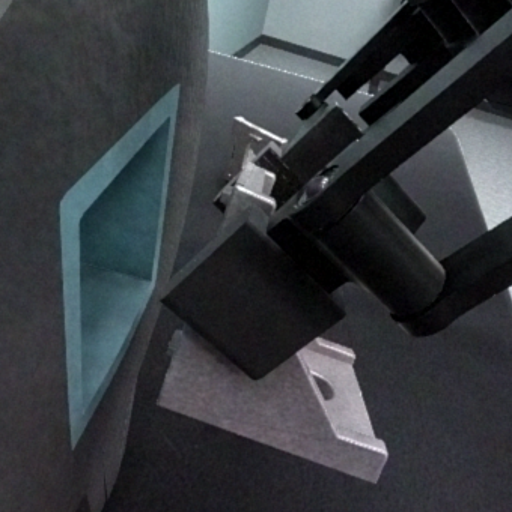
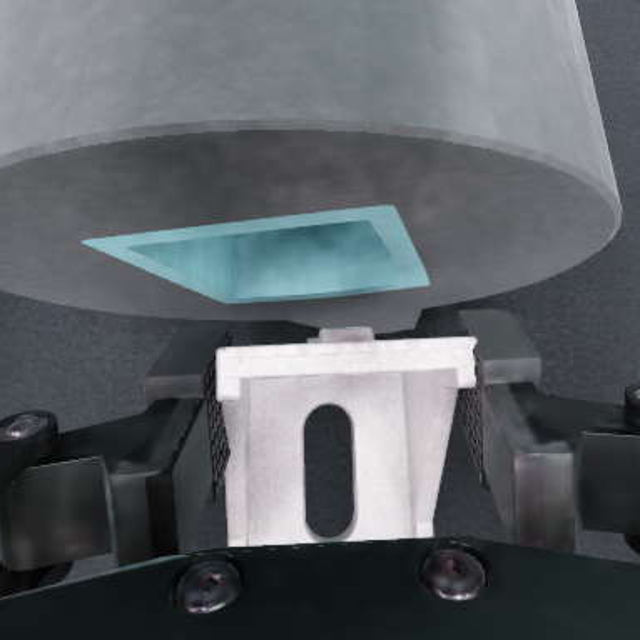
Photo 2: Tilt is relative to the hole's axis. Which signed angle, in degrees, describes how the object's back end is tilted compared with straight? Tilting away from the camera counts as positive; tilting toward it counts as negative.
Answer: +6°

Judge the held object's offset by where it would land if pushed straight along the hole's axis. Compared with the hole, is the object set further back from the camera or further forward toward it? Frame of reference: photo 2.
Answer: Further back

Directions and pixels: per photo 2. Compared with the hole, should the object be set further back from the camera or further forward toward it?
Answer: Further forward

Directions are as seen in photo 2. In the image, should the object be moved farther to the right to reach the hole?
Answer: No

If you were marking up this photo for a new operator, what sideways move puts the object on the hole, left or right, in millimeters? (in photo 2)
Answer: Left, 7.2 mm
